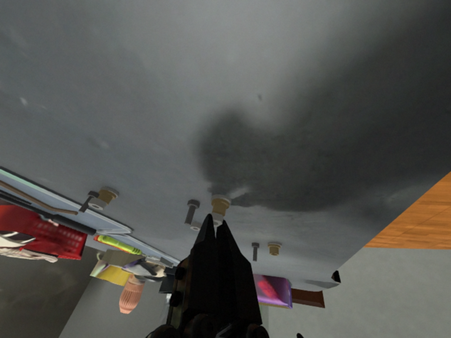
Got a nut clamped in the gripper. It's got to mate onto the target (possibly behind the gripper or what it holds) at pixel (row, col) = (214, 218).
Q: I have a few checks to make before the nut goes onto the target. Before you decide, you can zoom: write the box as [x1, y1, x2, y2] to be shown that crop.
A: [160, 170, 260, 270]
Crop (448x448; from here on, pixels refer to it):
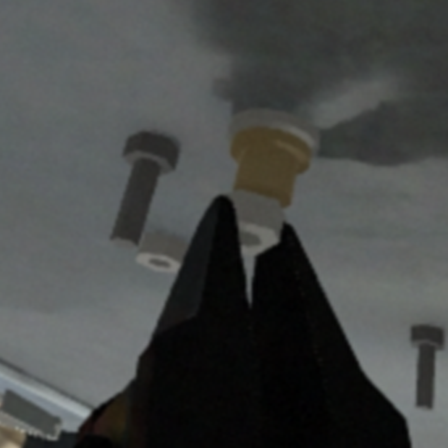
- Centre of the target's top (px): (261, 196)
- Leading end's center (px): (249, 209)
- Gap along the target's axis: 0.0025 m
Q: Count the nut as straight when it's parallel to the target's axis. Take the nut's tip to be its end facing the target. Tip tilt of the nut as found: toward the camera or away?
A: As found, the tip is tilted 4.6° away from the camera.
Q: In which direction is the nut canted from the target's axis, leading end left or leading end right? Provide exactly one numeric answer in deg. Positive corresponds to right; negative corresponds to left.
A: -0.4
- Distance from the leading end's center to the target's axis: 0.0016 m
